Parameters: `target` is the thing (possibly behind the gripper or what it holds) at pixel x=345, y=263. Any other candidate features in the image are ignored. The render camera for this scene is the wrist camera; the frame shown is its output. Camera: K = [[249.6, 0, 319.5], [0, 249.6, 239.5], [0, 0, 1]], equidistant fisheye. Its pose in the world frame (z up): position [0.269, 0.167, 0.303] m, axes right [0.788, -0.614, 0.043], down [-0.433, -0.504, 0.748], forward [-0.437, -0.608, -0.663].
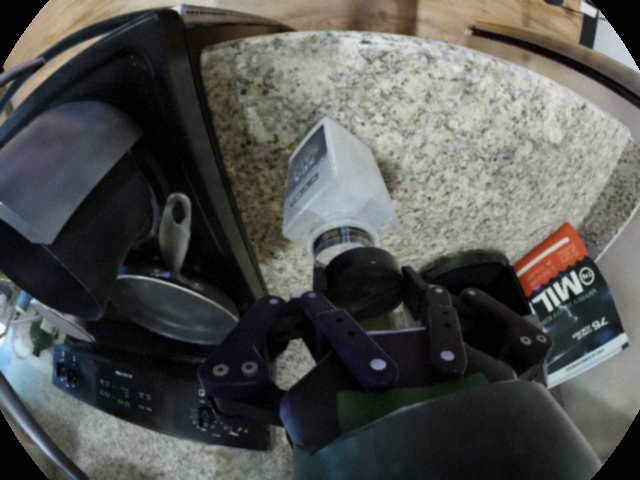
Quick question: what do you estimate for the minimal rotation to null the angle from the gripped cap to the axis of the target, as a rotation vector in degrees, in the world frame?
[12, -6, 0]
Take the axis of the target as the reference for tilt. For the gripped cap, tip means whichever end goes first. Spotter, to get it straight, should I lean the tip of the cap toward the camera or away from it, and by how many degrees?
Toward the camera, 13°
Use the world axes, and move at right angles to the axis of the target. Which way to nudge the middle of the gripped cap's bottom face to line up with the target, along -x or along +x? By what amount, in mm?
-x, 8.0 mm
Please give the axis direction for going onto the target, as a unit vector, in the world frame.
[0.00, 0.00, -1.00]
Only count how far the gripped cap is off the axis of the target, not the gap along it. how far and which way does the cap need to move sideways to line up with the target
9.9 mm left
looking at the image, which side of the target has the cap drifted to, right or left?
right
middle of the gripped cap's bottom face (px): (361, 277)
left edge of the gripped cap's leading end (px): (323, 283)
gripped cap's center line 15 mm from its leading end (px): (364, 293)
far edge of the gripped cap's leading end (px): (364, 301)
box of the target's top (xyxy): [311, 241, 378, 281]
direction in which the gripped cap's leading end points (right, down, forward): [-0.01, -0.58, 0.82]
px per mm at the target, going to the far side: 0.8
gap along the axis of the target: 12.3 mm
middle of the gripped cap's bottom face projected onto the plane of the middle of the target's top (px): (359, 263)
